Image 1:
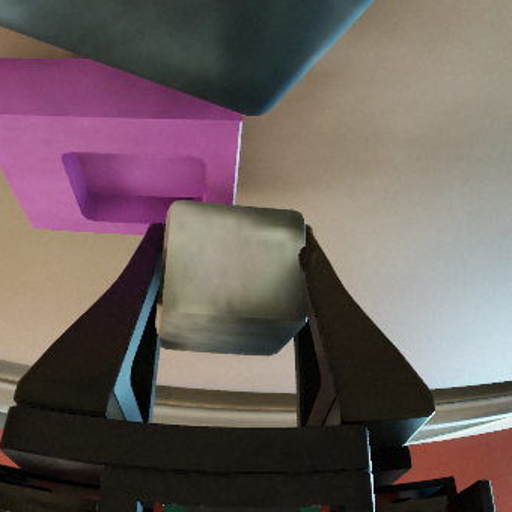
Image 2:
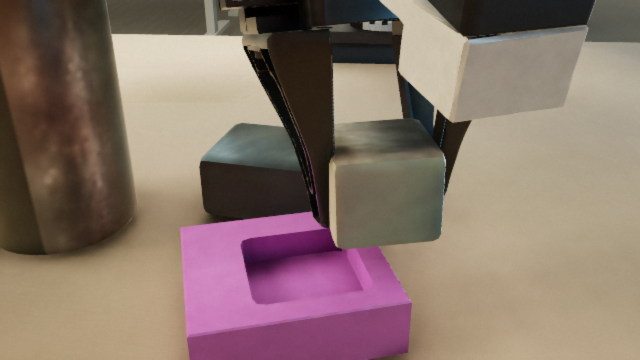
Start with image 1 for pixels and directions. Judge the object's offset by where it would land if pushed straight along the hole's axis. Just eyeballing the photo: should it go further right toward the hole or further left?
It should go further left.
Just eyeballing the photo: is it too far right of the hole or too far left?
It's too far right.
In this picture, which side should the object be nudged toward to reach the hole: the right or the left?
It should be nudged toward the left.
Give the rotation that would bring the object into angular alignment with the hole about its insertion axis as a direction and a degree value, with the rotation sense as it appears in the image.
anticlockwise 6 deg
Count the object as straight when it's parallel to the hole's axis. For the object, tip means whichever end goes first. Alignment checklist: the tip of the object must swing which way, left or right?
left
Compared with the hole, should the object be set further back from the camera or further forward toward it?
Further back
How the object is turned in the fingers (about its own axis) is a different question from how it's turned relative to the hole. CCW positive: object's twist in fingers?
-8°
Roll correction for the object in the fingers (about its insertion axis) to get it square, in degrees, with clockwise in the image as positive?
-8°
